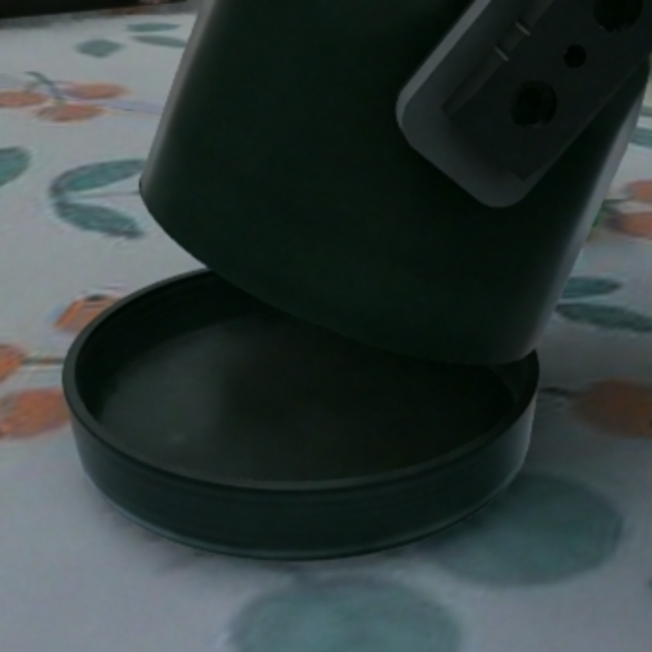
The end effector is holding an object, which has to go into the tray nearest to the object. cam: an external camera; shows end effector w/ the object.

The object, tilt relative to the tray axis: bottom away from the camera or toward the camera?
Toward
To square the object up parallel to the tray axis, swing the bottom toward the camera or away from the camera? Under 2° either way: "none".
Away
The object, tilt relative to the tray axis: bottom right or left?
Left
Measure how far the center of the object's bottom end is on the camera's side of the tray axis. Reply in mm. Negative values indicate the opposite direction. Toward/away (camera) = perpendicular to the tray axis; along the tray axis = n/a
-11
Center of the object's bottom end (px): [349, 250]
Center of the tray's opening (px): [307, 352]
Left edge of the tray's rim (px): [77, 354]
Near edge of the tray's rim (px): [304, 482]
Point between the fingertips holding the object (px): [393, 94]
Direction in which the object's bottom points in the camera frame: [-0.40, 0.82, 0.41]
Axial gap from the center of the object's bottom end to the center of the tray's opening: 15 mm
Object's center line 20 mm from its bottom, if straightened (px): [349, 143]
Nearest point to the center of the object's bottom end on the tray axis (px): [305, 276]
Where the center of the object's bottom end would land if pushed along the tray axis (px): [350, 323]
